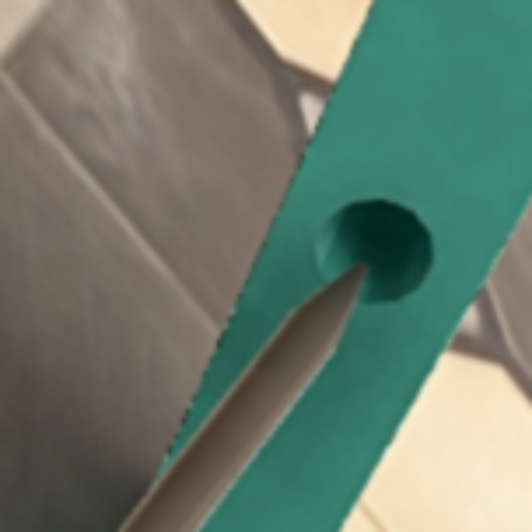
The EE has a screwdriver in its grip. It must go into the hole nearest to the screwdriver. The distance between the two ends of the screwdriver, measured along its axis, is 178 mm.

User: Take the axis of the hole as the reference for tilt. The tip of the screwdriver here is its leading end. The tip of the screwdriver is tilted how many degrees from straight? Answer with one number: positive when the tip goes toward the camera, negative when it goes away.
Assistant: +15°

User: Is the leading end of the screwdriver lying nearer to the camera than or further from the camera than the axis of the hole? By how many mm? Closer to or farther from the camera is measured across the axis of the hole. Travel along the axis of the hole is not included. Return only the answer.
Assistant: 0.5 mm nearer

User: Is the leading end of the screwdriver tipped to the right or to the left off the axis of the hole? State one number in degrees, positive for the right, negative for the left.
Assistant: 11

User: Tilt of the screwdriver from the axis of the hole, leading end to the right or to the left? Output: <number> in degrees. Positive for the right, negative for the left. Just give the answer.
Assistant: 11
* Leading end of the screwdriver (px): (362, 267)
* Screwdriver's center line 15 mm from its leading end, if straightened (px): (321, 365)
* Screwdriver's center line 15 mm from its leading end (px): (269, 388)
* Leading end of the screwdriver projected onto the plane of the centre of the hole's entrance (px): (370, 245)
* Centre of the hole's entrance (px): (374, 252)
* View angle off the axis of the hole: 29 deg
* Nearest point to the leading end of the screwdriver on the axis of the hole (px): (365, 274)
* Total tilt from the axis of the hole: 19 deg
